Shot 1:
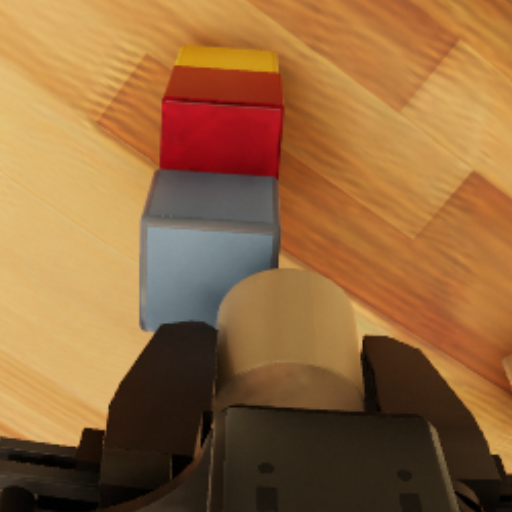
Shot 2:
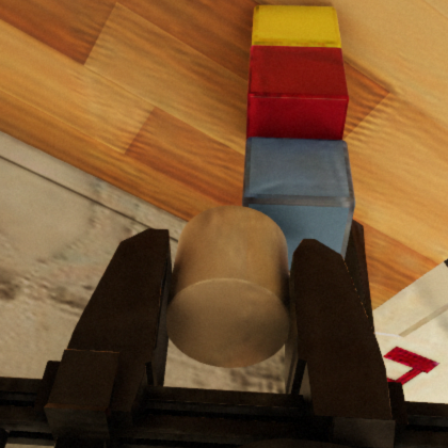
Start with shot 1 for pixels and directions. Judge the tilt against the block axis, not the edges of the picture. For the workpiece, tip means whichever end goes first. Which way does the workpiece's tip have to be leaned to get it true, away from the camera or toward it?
Away
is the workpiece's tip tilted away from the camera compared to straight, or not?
no
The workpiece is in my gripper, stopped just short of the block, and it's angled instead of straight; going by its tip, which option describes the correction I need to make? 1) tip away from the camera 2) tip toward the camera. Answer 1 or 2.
1
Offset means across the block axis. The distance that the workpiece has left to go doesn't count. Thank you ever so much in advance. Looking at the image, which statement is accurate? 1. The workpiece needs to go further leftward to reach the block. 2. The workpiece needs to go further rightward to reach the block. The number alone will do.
1
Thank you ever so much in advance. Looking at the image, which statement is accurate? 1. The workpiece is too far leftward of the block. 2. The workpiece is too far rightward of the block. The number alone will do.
2
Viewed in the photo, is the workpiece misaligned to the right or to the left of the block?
Right
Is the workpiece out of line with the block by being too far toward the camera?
No
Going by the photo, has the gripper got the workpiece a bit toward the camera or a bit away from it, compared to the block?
A bit away from the camera, 4 mm.
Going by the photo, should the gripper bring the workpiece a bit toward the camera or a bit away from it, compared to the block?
A bit toward the camera, 4 mm.
